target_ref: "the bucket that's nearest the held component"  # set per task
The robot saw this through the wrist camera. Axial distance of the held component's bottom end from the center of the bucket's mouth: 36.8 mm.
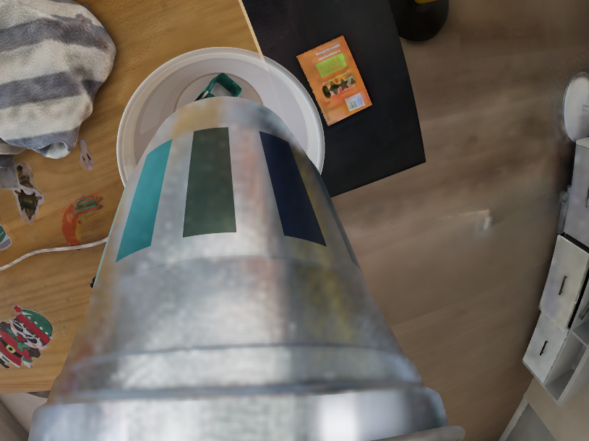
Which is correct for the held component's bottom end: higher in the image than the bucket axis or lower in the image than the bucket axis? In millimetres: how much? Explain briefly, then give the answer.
Leading end at (222, 161), bucket at (220, 155)
Gap along the axis ≈ 36.8 mm
Pushed straight in, it lands at (221, 143)
Its miss has a component of 11.3 px toward the top of the picture
Scale that way ≈ 1.81 px/mm
Offset = 11.3 / 1.81 = 6.2 mm
Answer: 6.2 mm higher
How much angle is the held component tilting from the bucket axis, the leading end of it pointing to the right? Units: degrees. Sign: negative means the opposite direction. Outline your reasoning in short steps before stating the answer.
Leading end at (222, 161)
50 mm back along its center line: (227, 249)
If it were straight, that would be at (223, 204)
The difference has a component of 4.1 px to the right
At about 3.18 px/mm, that's 4.1 / 3.18 = 1.3 mm
Its back end leans asin(1.3 / 50) = 1° that way, so its leading end points to the left
Answer: -1
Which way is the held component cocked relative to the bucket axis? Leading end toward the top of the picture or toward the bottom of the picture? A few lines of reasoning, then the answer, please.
Leading end at (222, 161)
50 mm back along its center line: (227, 249)
If it were straight, that would be at (223, 204)
The difference has a component of 49.5 px toward the bottom of the picture
At about 2.85 px/mm, that's 49.5 / 2.85 = 17.4 mm
Its back end leans asin(17.4 / 50) = 20° that way, so its leading end points toward the top of the picture
Answer: Up
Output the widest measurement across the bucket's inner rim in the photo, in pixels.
199
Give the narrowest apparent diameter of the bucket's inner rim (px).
191
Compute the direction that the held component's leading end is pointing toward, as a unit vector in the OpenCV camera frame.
[-0.06, -0.60, 0.80]
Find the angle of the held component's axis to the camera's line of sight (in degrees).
35
